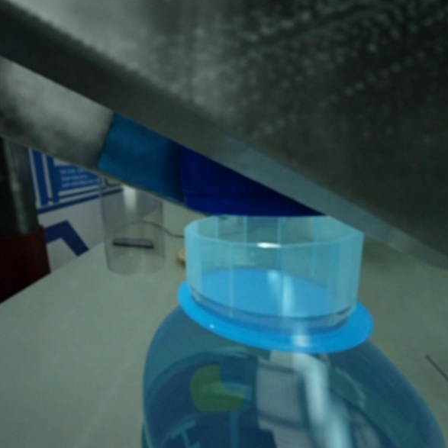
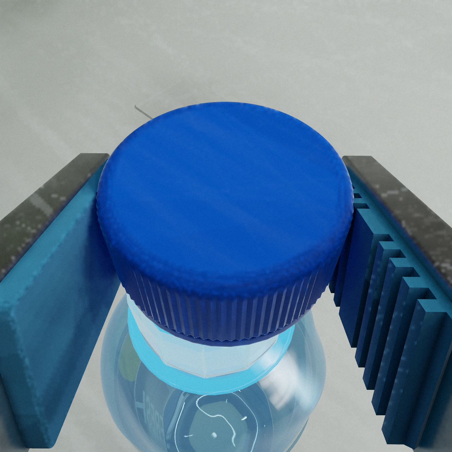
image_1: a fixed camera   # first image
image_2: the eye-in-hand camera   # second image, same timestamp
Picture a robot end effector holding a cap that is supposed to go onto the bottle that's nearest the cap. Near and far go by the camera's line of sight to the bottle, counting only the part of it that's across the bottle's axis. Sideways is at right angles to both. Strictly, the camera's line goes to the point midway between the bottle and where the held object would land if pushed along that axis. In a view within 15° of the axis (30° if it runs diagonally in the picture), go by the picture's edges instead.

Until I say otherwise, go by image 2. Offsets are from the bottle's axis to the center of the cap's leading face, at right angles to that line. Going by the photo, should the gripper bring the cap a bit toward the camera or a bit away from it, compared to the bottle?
A bit toward the camera, 0.8 mm.
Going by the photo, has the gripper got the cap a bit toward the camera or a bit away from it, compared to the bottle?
A bit away from the camera, 0.8 mm.
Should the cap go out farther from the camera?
No
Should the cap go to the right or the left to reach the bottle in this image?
The left
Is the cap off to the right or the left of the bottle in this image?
The right
